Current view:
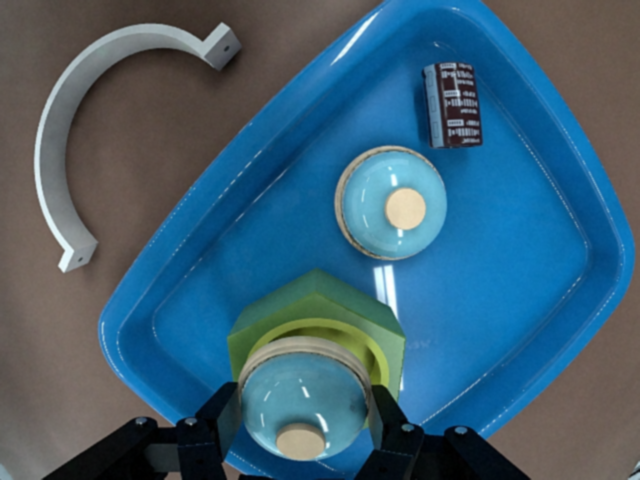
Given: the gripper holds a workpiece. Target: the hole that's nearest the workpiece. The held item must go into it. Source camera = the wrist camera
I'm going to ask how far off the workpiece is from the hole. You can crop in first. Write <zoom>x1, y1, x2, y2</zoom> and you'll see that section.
<zoom>180, 220, 440, 480</zoom>
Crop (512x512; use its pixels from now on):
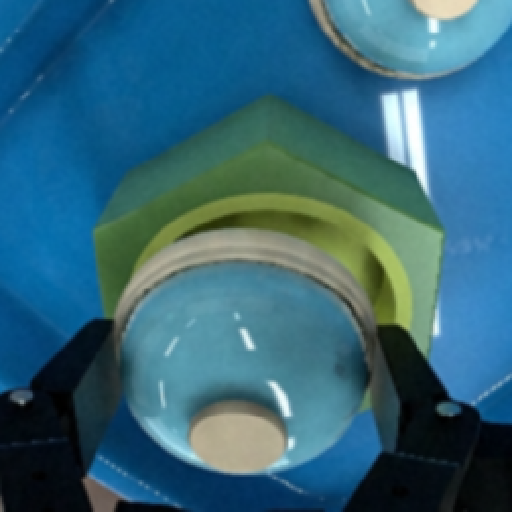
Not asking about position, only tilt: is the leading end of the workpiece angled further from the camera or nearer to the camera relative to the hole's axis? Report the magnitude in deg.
0°
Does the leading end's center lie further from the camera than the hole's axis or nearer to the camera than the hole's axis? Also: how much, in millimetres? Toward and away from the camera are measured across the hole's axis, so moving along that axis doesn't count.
nearer, 4 mm
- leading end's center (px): (246, 337)
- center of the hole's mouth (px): (268, 320)
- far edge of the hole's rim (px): (262, 409)
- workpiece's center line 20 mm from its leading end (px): (241, 387)
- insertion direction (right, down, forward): [0.01, -0.19, 0.98]
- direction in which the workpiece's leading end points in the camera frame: [0.01, -0.19, 0.98]
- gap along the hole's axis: 14 mm
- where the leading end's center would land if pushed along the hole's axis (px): (248, 306)
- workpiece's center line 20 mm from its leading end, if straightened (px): (242, 387)
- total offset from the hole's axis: 7 mm
